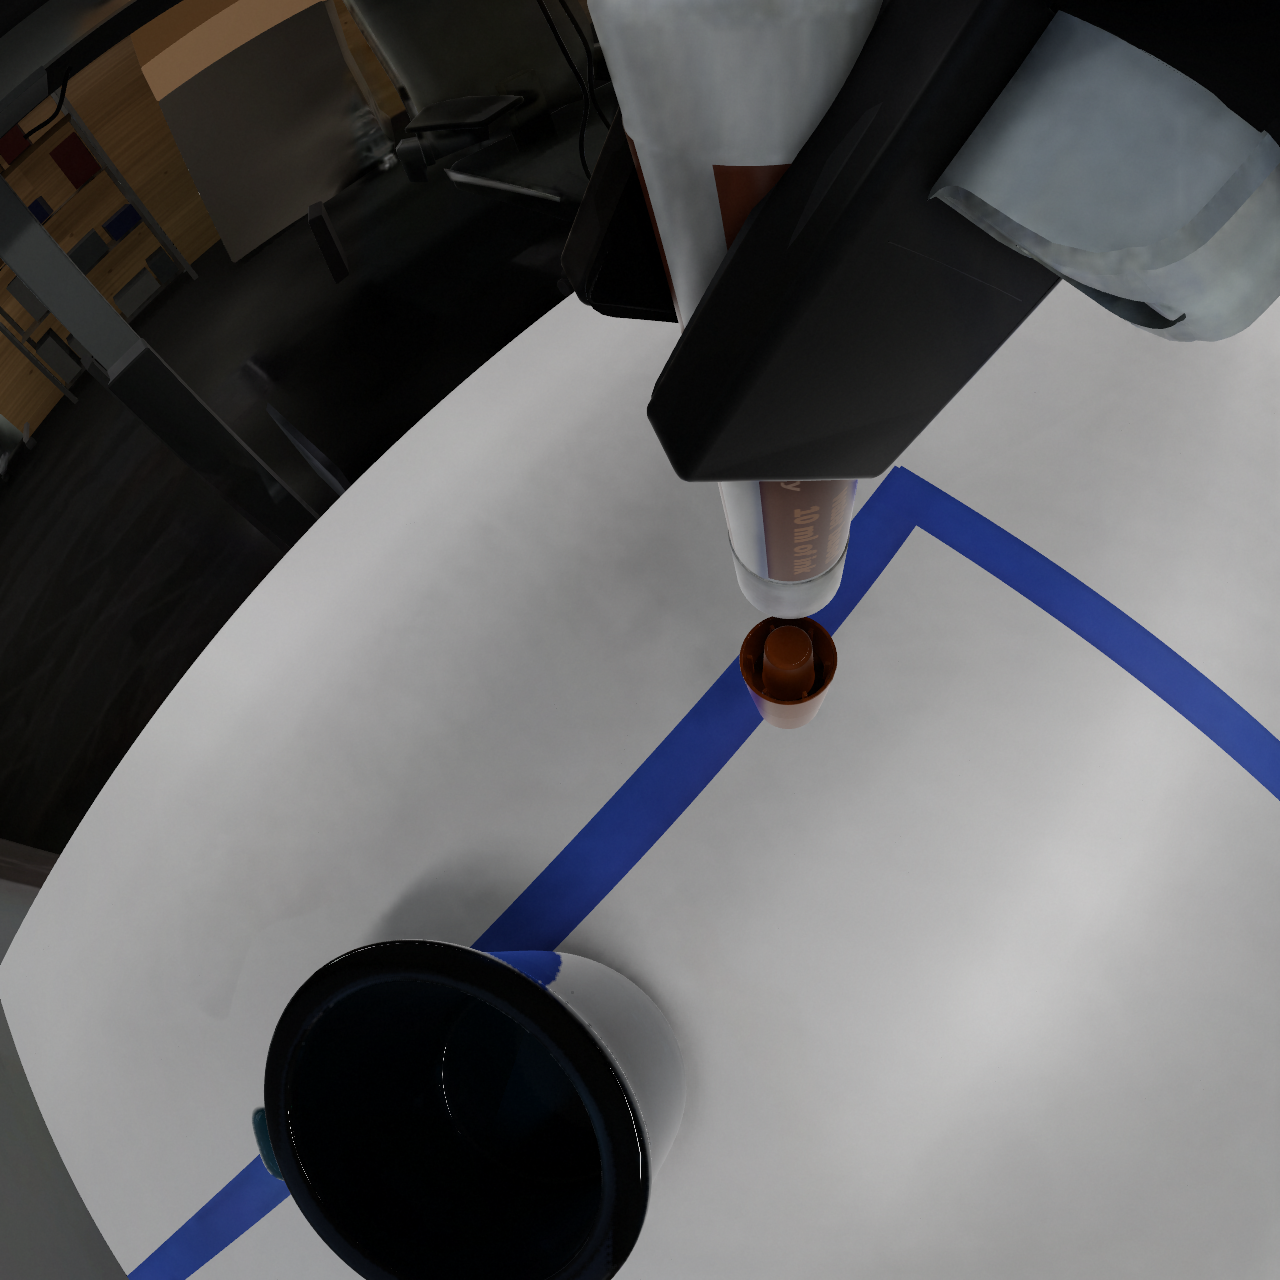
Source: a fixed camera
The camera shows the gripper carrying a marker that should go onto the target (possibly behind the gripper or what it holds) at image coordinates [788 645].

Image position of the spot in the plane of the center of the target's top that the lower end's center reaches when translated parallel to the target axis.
(789, 605)
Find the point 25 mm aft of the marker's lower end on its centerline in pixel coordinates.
(788, 499)
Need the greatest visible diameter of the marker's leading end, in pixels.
105
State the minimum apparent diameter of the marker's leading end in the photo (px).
98
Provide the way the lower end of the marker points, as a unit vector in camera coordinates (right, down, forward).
[0.22, 0.27, 0.94]
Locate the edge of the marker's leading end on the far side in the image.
(788, 521)
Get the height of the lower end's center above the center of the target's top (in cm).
1.32
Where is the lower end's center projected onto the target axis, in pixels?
(787, 612)
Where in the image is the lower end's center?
(789, 569)
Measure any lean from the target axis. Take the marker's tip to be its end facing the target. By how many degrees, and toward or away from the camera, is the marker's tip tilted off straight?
8.9 degrees, away from the camera.
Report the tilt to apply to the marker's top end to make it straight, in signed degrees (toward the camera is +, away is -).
-8.9°
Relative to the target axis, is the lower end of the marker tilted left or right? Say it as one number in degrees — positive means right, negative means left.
-0.2
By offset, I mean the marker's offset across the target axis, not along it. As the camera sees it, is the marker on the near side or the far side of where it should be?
the far side
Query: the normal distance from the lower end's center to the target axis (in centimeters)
0.82
